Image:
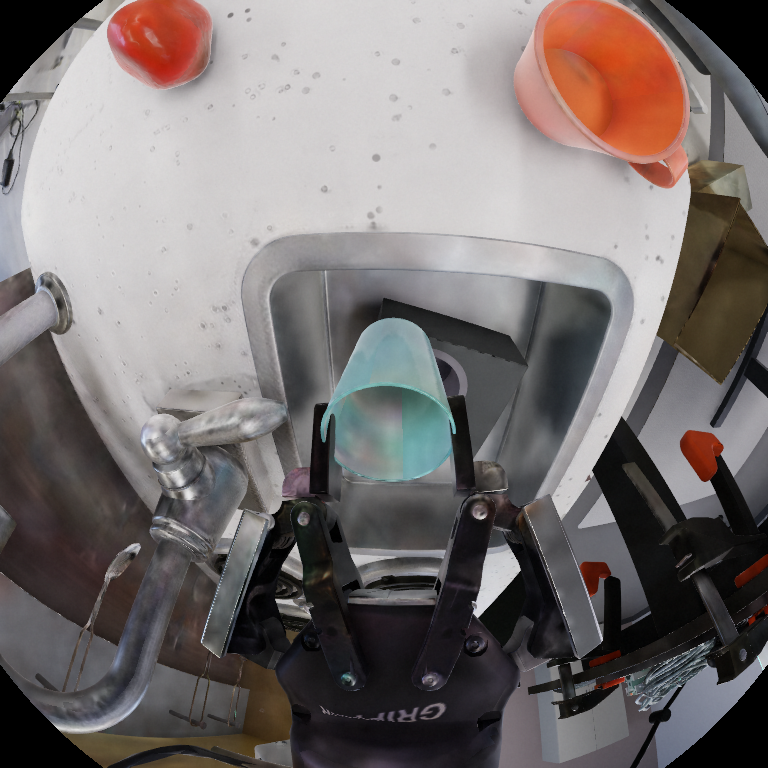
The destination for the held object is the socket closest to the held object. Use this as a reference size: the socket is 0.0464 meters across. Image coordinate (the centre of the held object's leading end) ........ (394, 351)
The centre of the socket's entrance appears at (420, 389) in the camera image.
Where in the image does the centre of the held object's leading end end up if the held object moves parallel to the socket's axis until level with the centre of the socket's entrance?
(394, 346)
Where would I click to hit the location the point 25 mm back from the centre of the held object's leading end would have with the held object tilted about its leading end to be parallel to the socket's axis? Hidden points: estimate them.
(393, 377)
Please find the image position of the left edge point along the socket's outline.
(380, 390)
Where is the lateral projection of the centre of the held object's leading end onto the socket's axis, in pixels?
(420, 394)
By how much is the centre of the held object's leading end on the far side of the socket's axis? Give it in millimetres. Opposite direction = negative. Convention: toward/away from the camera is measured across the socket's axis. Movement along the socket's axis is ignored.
-28.8
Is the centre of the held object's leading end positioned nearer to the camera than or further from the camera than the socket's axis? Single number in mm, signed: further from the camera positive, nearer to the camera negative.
-28.8
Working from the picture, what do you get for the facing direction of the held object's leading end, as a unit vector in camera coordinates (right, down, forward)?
[0.05, -0.55, 0.84]
